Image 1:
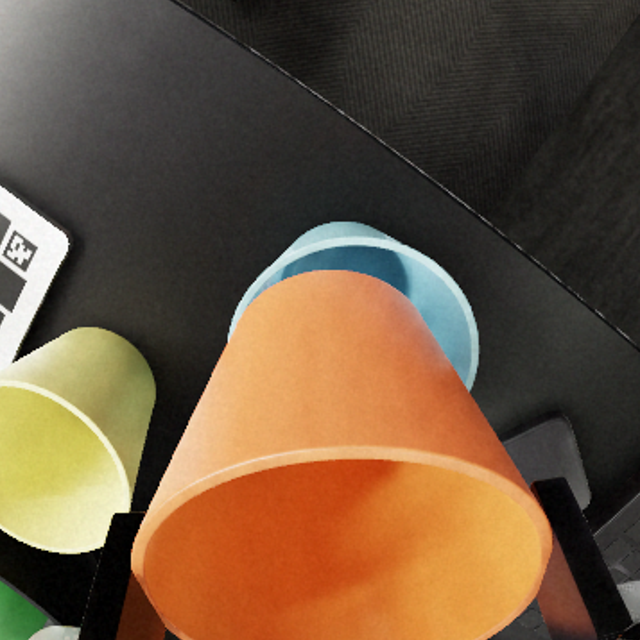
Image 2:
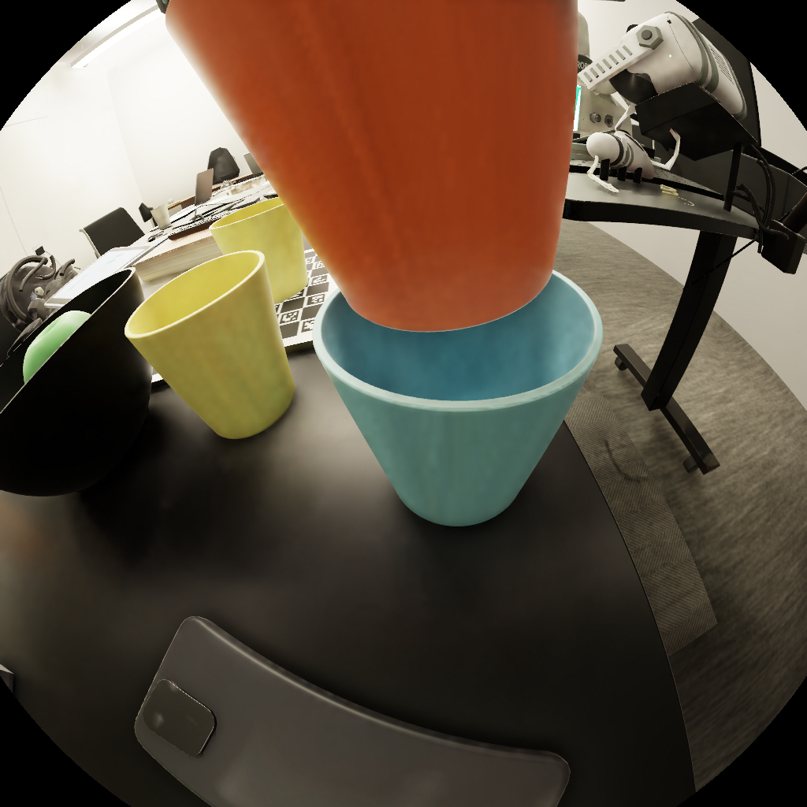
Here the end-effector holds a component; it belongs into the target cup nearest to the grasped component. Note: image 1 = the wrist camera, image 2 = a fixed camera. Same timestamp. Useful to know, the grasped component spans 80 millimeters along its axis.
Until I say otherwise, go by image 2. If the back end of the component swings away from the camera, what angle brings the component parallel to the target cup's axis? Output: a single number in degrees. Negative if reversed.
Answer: 8
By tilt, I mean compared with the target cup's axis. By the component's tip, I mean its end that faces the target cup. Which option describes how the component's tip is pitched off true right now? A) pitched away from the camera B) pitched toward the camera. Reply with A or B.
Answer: A
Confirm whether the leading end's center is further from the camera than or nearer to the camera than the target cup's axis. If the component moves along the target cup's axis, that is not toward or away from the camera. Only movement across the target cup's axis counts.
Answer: Further
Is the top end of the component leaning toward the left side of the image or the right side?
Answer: Left side
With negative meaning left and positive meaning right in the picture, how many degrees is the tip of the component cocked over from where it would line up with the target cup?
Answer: 6°
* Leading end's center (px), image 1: (330, 357)
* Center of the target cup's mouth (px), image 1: (354, 362)
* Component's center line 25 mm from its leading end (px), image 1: (333, 411)
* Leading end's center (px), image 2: (446, 265)
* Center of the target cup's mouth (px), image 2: (457, 300)
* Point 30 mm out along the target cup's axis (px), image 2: (451, 188)
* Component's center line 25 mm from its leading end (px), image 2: (428, 181)
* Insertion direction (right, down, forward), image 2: [0.12, 0.68, 0.72]
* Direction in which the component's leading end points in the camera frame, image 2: [0.24, 0.57, 0.79]
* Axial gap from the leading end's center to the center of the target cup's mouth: 6.8 mm
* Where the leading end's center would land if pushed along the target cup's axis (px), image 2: (447, 286)
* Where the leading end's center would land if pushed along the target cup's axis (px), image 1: (330, 348)
